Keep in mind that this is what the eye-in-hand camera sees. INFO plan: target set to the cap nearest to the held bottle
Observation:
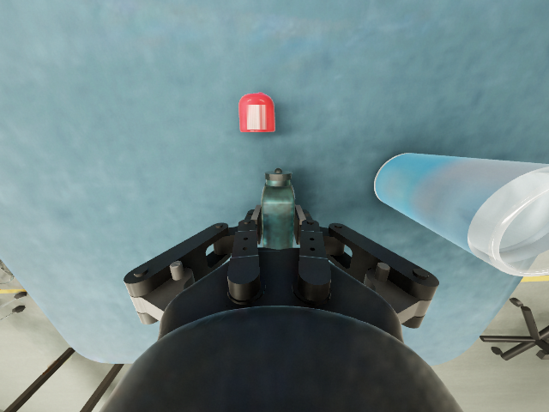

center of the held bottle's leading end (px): (278, 167)
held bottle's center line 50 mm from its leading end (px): (278, 221)
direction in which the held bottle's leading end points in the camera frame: [0.00, -0.94, -0.34]
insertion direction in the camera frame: [-0.01, -0.90, -0.43]
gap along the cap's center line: 27.7 mm
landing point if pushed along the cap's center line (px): (278, 131)
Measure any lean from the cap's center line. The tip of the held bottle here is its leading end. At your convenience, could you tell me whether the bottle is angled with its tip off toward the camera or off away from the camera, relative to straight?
Away
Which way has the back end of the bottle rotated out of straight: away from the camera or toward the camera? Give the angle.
Toward the camera, 6°
